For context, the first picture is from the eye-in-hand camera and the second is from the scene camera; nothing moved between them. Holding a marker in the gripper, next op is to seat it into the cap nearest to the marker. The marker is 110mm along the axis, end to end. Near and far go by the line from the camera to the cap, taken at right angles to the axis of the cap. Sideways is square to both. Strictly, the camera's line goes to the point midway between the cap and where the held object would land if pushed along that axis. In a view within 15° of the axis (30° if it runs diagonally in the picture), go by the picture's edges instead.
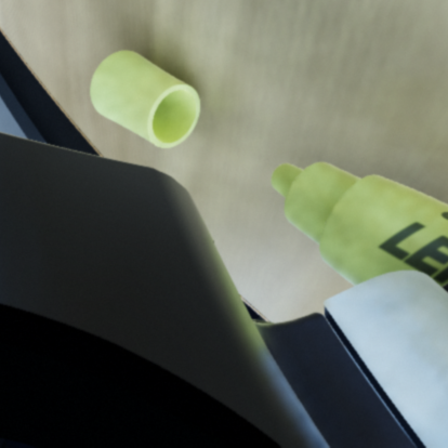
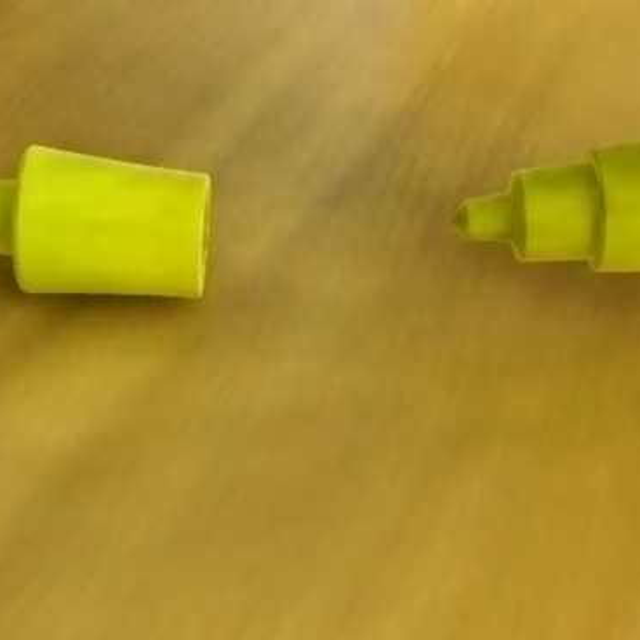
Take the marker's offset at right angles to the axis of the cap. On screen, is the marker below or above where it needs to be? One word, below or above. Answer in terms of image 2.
above

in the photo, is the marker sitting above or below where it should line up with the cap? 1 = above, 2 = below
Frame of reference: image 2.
1

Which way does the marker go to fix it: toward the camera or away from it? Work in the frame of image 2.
Toward the camera, 1.8 mm.

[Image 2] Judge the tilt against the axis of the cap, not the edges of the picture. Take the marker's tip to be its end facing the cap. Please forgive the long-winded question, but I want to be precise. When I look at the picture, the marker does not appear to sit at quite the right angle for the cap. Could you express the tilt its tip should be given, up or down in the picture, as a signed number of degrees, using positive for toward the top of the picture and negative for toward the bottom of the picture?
+10°

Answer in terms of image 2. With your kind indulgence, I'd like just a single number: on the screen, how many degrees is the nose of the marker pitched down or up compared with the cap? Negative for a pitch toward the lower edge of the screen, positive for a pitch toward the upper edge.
-10°
